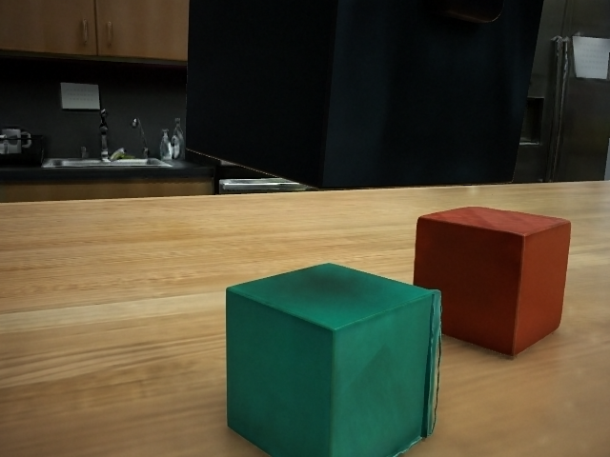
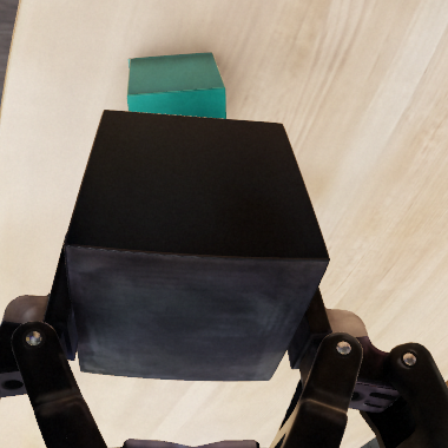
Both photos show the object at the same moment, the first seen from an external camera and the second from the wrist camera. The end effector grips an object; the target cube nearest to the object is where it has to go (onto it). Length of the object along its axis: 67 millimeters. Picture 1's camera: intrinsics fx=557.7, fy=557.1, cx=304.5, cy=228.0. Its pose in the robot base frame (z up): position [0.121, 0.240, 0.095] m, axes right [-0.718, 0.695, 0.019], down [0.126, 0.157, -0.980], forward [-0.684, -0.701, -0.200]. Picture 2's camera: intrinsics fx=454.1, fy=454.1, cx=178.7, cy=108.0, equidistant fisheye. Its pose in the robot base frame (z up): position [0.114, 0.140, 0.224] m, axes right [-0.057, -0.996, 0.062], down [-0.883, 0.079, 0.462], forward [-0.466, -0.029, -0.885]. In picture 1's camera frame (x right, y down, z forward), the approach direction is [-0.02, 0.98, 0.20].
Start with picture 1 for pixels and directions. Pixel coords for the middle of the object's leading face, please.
[342, 166]
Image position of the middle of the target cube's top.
[332, 288]
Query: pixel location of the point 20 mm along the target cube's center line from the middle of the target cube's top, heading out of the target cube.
[334, 221]
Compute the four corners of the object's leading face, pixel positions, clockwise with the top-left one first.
[184, 149], [355, 152], [513, 183], [318, 191]
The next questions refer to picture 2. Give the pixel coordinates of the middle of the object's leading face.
[185, 187]
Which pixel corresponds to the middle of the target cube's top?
[179, 135]
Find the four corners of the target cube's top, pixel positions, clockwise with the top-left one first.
[125, 94], [226, 86], [227, 171], [136, 179]
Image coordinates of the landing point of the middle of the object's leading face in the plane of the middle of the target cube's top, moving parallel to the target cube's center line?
[179, 140]
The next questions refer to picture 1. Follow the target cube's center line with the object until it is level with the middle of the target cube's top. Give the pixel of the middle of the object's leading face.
[338, 286]
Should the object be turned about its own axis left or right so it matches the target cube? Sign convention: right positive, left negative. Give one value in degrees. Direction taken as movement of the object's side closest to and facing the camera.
+8.4
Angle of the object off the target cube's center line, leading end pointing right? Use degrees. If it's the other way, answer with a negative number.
-3.8
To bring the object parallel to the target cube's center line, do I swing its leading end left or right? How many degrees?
Right, 3.8°
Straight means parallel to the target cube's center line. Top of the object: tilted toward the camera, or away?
Toward
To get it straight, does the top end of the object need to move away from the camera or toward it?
Away
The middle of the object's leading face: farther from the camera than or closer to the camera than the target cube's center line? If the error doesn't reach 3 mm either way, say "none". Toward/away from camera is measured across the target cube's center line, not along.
none
